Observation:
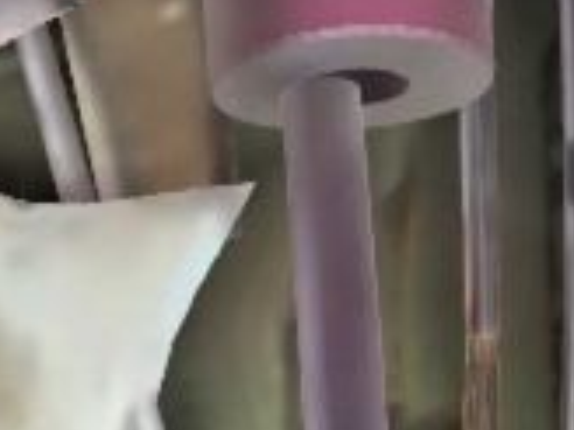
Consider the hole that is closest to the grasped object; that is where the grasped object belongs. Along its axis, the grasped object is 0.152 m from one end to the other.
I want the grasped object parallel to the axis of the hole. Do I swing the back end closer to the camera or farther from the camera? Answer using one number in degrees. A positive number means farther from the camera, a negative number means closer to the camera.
1
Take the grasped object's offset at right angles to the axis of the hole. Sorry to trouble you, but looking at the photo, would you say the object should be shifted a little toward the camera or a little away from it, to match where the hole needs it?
away
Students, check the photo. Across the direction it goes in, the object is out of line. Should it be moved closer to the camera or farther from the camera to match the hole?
Farther
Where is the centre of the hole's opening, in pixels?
[353, 88]
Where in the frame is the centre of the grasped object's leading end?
[320, 90]
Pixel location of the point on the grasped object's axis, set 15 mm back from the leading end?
[340, 321]
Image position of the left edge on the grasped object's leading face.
[280, 94]
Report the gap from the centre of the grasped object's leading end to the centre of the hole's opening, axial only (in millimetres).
0.8 mm
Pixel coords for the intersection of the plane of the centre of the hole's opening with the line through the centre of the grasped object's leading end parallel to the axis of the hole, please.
[319, 79]
